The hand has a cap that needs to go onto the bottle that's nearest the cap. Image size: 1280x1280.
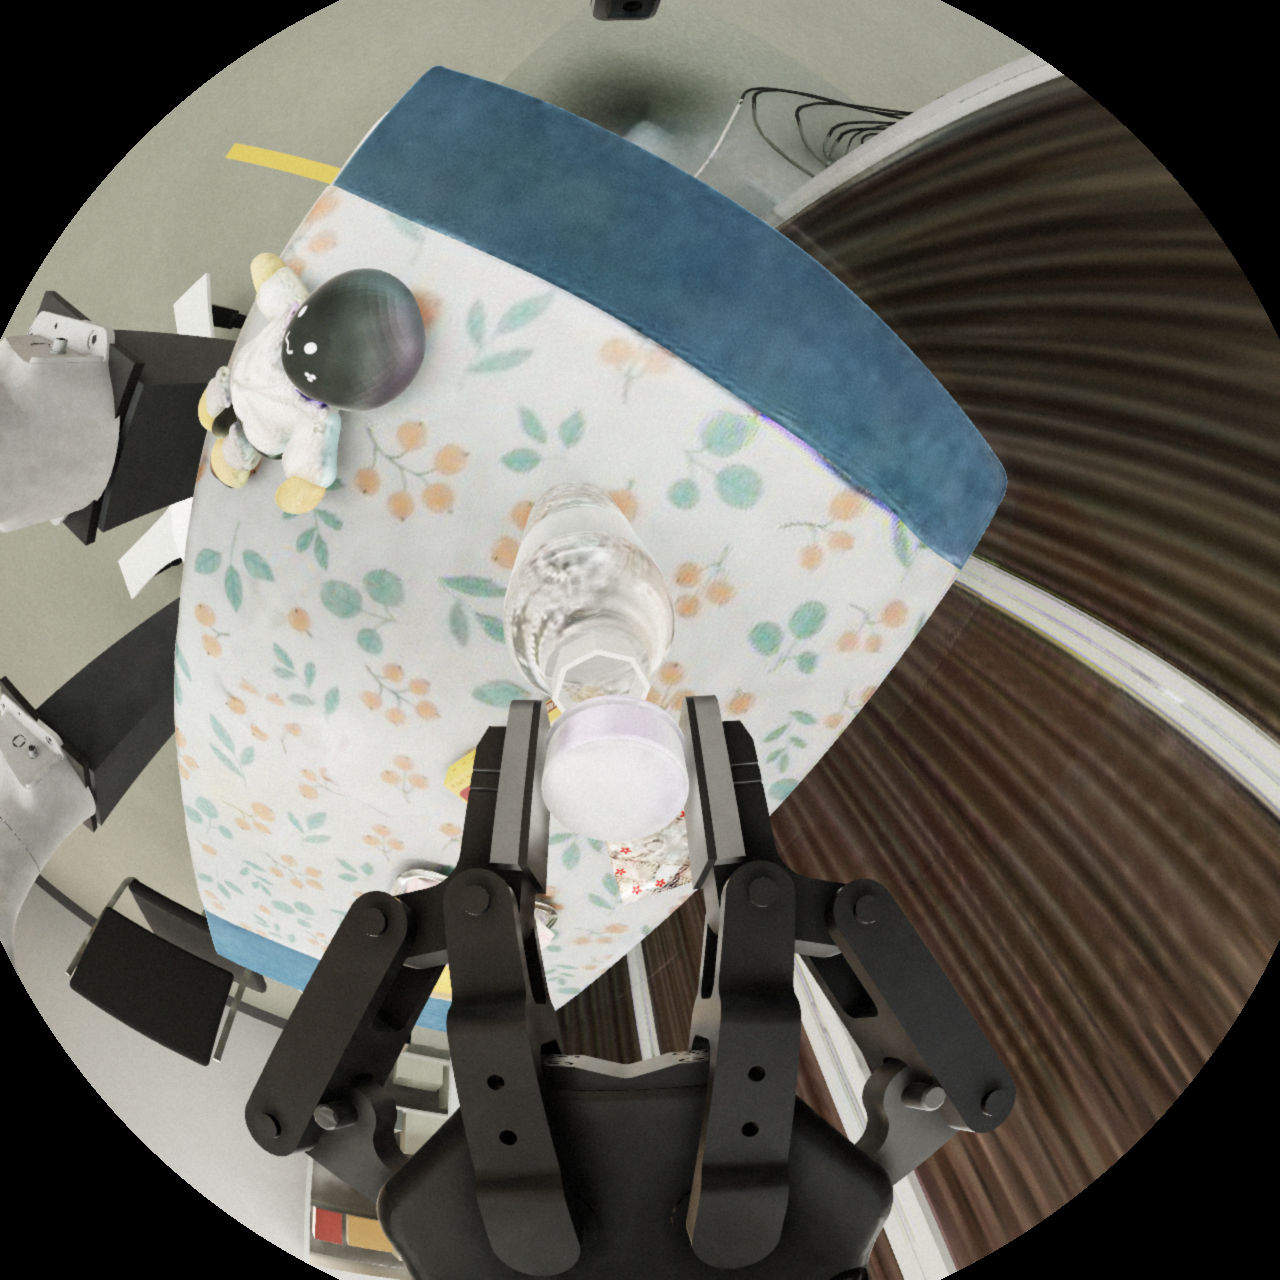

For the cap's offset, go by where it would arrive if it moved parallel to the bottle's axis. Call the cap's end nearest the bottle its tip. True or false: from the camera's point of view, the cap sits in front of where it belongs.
False
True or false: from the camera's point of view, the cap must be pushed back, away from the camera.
False
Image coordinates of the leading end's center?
[615, 753]
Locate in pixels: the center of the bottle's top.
[601, 693]
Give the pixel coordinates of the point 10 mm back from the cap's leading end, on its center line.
[615, 783]
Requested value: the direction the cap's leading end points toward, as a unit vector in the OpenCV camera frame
[-0.05, -0.44, 0.90]
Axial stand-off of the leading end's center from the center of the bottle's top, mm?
23.1 mm
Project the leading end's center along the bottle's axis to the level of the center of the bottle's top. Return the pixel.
[604, 698]
